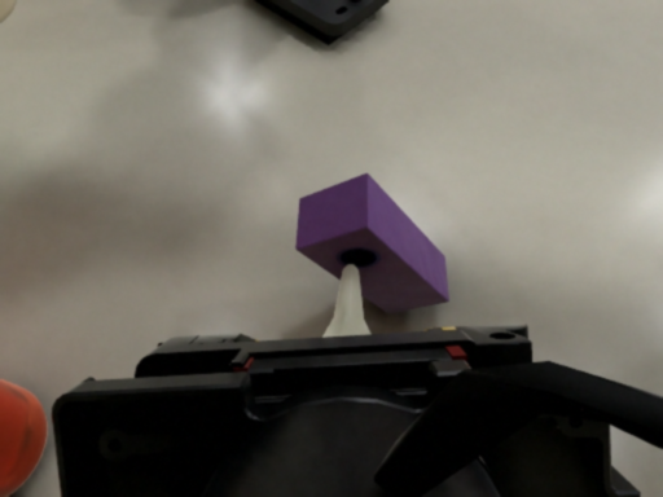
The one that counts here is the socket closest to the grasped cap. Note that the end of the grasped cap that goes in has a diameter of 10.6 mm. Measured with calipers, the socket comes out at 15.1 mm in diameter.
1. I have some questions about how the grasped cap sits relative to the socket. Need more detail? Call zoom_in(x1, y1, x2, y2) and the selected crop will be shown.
zoom_in(290, 240, 420, 370)
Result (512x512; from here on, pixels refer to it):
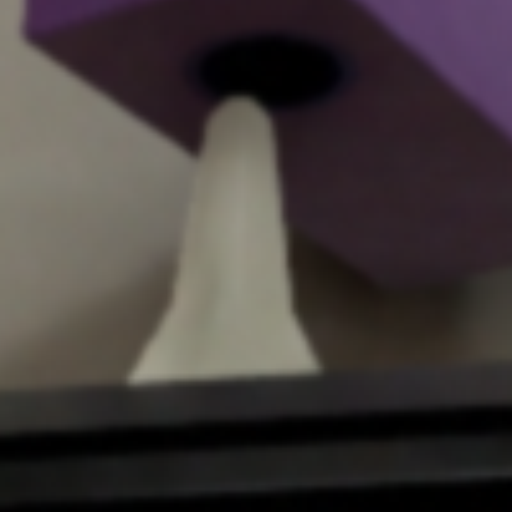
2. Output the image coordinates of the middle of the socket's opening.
[270, 72]
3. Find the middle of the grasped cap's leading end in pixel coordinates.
[240, 101]
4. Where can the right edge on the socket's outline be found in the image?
[342, 73]
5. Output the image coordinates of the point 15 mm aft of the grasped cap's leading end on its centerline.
[235, 240]
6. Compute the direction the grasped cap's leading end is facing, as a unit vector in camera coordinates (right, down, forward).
[0.05, -0.93, 0.37]
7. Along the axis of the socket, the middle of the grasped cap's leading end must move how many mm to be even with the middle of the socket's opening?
3.6 mm
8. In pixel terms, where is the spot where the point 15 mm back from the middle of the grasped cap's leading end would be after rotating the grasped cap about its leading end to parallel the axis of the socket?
[238, 233]
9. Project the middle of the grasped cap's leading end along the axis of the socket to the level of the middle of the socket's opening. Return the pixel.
[240, 71]
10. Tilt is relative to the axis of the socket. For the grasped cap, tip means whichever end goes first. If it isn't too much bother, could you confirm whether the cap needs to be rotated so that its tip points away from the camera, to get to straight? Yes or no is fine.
Yes
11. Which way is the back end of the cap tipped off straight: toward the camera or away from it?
The back end is tipped away from the camera.
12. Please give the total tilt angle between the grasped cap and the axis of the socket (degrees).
8
